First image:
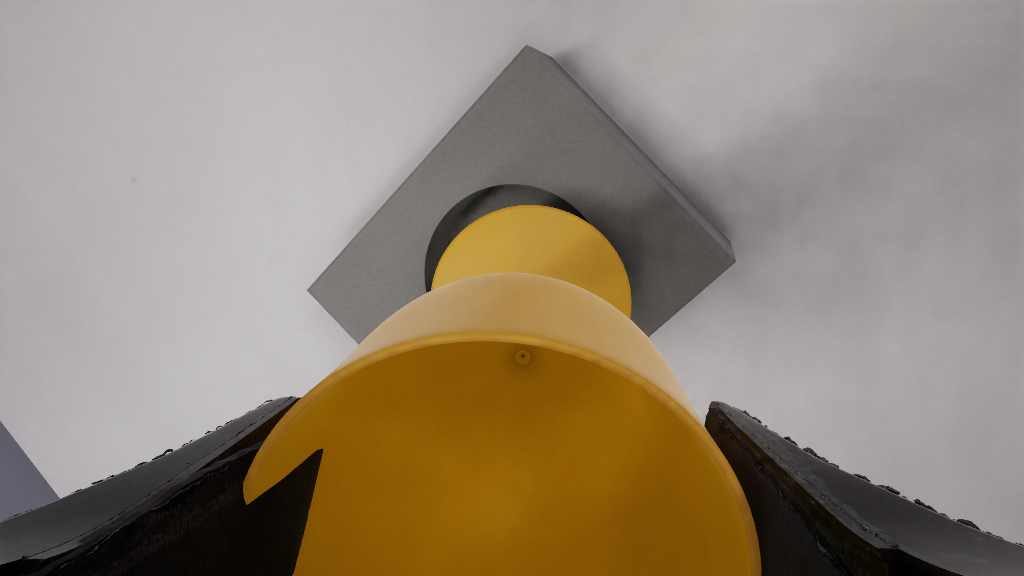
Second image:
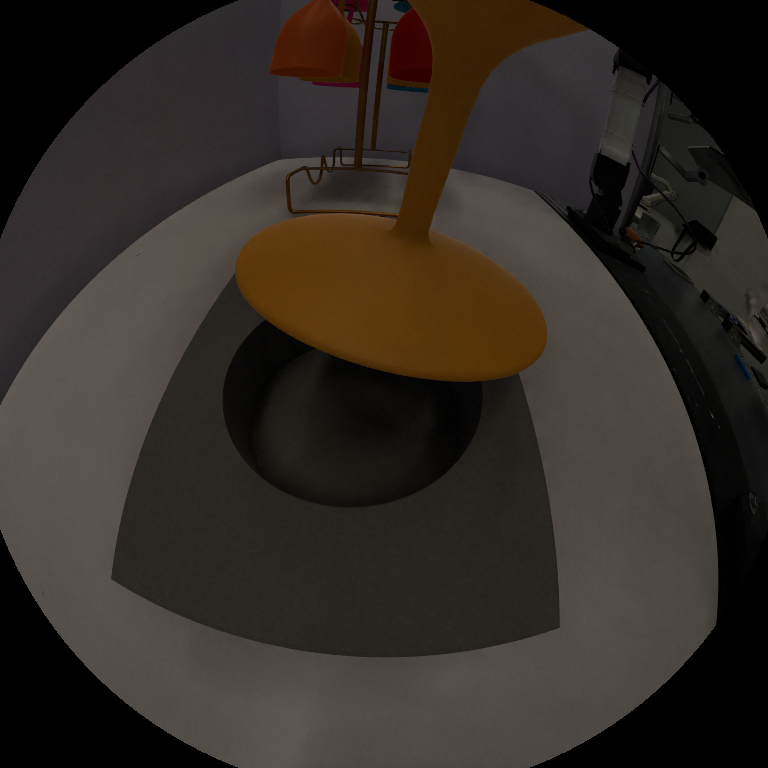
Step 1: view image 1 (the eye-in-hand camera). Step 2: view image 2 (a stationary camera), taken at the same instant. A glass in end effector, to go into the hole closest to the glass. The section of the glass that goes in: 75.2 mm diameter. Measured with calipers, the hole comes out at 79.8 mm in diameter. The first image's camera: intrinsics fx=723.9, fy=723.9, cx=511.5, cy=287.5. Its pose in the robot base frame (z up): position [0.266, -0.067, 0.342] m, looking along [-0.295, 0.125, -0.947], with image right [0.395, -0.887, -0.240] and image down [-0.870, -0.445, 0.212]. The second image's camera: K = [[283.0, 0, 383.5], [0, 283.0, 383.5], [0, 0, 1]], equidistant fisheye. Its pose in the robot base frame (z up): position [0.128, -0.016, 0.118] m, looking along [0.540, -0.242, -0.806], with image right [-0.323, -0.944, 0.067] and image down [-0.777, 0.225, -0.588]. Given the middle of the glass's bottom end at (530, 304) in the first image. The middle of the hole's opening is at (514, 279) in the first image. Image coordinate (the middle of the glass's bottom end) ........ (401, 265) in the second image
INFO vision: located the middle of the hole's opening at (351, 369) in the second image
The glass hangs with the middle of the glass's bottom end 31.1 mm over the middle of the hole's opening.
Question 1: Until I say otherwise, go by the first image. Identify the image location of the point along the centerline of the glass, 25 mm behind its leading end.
(527, 323)
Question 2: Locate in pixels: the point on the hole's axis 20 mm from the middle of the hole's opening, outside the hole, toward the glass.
(501, 290)
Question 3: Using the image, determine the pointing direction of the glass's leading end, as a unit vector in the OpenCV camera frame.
[0.06, -0.24, 0.97]
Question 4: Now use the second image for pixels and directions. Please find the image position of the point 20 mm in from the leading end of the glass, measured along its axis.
(424, 186)
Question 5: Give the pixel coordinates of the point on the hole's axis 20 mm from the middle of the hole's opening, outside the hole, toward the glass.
(349, 318)
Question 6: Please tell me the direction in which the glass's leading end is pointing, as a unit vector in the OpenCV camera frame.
[-0.21, 0.66, 0.72]
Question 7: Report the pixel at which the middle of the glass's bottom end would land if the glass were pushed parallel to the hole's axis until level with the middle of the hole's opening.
(390, 352)
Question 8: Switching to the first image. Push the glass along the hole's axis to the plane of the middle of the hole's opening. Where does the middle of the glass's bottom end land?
(546, 287)
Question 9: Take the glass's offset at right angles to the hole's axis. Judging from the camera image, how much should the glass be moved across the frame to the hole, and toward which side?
13.9 mm toward the left
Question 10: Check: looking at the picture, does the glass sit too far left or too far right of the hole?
Too far right
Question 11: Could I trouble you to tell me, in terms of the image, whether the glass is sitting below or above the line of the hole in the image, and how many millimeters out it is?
Below, 2.4 mm
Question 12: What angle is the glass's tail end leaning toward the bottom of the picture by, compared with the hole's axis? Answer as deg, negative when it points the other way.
+1
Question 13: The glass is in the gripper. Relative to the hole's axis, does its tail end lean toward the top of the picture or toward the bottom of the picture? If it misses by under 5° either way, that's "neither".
neither
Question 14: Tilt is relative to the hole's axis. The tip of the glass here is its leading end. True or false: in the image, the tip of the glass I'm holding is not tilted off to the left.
False
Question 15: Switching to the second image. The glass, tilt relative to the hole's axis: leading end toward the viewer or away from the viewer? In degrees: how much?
6° toward
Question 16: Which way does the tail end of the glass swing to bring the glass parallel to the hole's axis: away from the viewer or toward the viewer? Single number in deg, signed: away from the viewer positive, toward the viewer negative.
-6
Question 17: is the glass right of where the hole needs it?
yes
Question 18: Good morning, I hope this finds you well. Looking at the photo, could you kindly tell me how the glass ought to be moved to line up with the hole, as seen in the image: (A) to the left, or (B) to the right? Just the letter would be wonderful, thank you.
A
